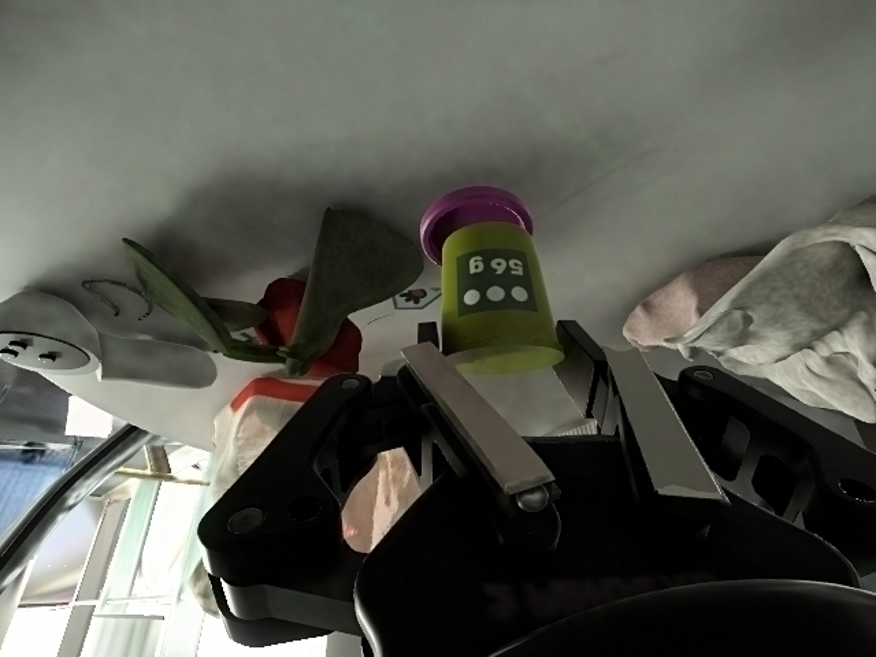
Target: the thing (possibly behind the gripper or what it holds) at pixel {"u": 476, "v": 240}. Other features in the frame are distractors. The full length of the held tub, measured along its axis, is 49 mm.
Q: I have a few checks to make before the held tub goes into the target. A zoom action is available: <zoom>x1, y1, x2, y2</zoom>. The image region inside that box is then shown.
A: <zoom>280, 70, 600, 390</zoom>
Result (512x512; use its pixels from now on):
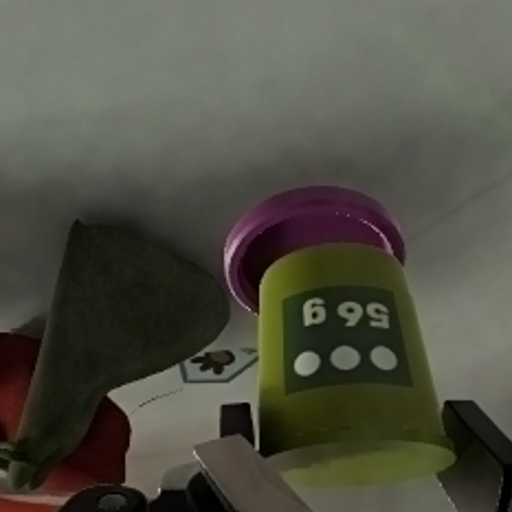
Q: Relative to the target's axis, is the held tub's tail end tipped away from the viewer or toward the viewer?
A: away
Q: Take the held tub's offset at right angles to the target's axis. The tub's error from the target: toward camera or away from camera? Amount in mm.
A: Toward camera, 10 mm.
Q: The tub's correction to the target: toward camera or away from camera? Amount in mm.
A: Away from camera, 10 mm.
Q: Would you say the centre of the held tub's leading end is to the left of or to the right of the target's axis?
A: right
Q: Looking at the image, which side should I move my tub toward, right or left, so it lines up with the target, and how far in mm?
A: Left, 4 mm
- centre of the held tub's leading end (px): (332, 280)
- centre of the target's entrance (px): (315, 272)
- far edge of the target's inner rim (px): (320, 319)
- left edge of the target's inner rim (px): (239, 282)
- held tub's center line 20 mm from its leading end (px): (337, 352)
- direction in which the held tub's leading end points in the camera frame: [-0.03, -0.95, 0.31]
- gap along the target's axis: 12 mm
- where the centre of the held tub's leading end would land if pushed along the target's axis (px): (327, 244)
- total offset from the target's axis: 11 mm
